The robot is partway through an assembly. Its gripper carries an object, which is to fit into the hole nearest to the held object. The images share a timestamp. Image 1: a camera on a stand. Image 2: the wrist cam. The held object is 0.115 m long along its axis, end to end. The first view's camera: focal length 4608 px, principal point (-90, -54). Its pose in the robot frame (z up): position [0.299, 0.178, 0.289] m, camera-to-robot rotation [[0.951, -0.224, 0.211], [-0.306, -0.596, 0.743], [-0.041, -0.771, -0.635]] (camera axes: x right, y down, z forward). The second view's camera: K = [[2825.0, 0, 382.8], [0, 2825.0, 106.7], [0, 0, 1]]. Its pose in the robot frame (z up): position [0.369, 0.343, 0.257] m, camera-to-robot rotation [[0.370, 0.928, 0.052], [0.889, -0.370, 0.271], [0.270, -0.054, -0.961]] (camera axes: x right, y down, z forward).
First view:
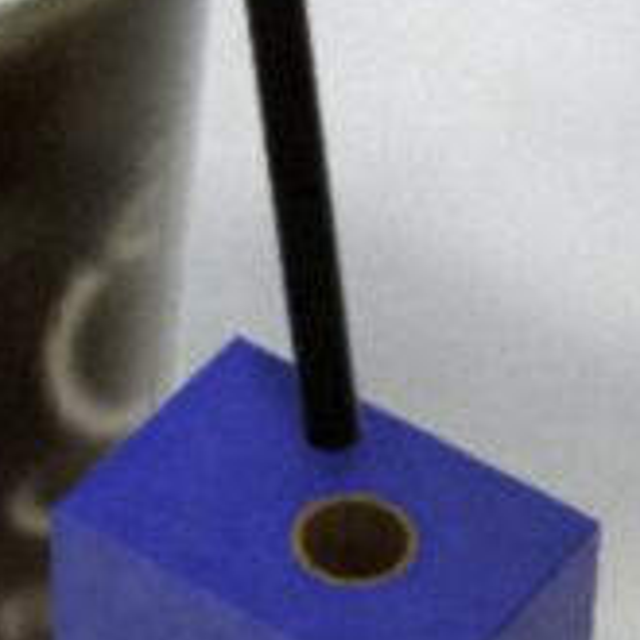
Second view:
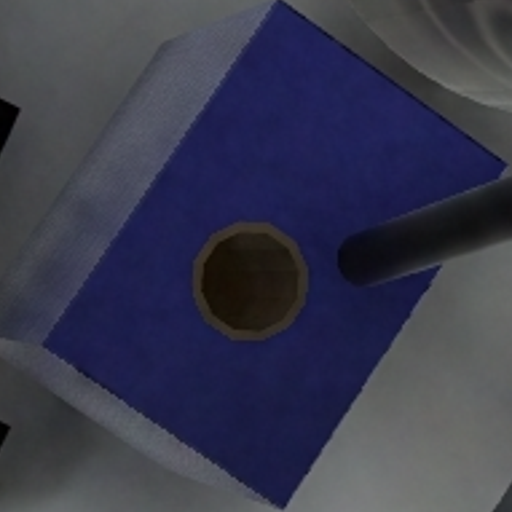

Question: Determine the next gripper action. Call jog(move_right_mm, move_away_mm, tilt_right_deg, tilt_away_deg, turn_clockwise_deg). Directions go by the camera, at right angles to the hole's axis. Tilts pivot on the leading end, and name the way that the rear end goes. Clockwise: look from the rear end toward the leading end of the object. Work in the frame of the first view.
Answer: jog(1.7, -8.2, 7, -5, 0)
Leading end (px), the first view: (333, 432)
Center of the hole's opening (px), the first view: (354, 539)
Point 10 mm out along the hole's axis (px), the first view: (357, 441)
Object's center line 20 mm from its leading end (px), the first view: (304, 215)
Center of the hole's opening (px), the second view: (250, 281)
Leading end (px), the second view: (363, 259)
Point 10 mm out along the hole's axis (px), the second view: (281, 281)
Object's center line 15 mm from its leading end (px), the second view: (436, 234)
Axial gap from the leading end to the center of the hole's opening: 2.4 mm
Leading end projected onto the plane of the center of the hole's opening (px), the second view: (354, 259)
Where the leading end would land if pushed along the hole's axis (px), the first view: (332, 455)
